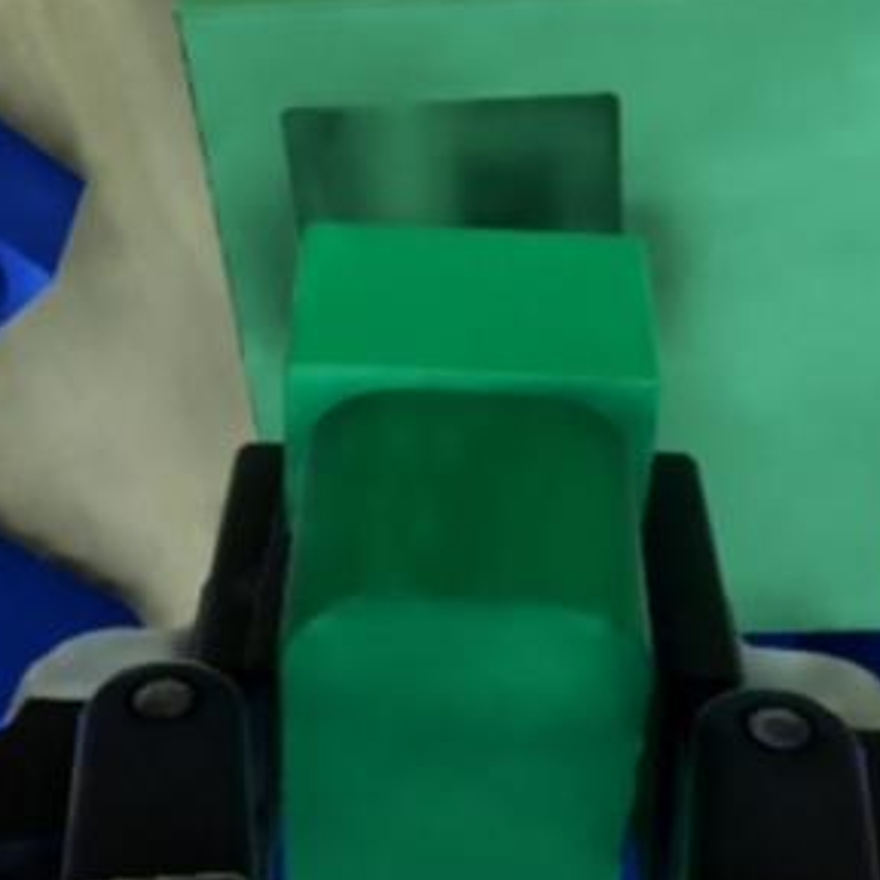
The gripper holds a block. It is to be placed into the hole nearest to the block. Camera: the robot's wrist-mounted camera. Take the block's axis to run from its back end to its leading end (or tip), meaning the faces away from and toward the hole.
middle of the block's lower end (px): (459, 468)
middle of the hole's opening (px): (470, 345)
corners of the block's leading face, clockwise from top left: (302, 220), (645, 234), (586, 671), (308, 658)
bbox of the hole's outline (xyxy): [278, 92, 629, 549]
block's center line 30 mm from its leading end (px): (455, 735)
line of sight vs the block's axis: 47.6°
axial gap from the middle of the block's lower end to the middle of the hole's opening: 16 mm
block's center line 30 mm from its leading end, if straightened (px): (454, 736)
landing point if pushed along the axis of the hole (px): (461, 356)
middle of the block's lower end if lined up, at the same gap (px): (468, 457)
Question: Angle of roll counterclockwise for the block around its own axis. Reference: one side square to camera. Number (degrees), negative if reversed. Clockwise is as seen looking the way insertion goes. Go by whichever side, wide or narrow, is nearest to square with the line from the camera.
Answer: -1.9
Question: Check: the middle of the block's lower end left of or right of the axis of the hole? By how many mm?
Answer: left, 1 mm
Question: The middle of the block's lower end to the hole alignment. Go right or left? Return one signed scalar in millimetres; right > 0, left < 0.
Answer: 1
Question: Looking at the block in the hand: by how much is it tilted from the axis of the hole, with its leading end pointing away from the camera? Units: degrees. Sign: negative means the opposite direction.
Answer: 0.2
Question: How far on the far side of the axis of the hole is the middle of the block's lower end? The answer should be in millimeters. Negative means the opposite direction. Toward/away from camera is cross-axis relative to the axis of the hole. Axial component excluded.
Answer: 2
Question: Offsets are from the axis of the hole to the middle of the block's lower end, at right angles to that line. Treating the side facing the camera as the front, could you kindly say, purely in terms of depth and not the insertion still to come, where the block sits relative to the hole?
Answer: Behind it
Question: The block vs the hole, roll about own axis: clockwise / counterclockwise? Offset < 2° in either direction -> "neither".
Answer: clockwise
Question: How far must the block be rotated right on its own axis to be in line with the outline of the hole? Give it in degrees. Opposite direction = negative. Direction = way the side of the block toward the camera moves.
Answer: -6.5
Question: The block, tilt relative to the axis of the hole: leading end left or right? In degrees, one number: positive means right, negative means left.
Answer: -0.2
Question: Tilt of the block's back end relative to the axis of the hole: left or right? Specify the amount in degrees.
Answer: right, 0.2°
